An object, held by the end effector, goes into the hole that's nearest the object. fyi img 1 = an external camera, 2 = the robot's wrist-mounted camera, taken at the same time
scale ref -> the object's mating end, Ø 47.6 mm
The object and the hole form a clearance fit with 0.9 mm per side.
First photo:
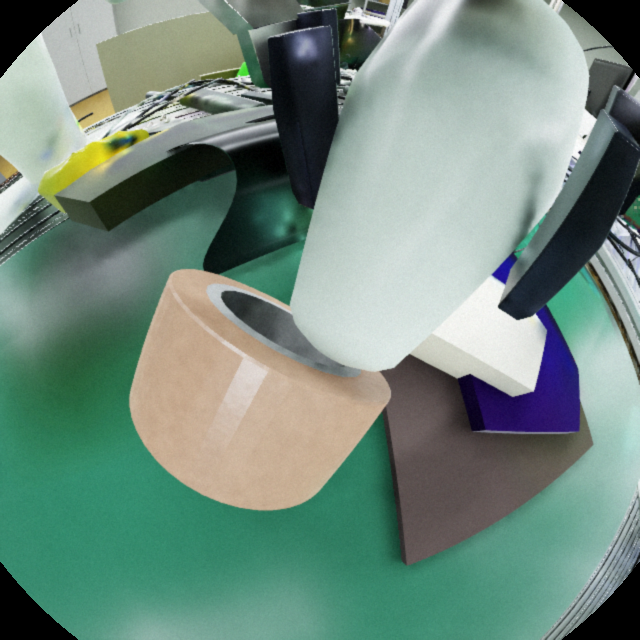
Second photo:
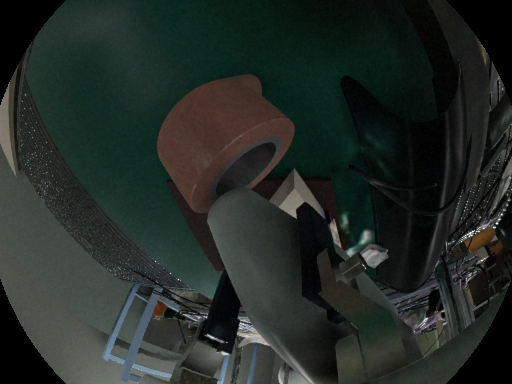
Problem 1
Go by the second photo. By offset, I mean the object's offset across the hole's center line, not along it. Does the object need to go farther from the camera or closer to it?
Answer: Closer to the camera, by 0.7 mm.
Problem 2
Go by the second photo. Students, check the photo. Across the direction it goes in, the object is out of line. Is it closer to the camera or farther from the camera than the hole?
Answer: Farther
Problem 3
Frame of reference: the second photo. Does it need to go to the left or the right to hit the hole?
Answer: right
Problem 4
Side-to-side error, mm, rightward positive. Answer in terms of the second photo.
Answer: -22.7 mm
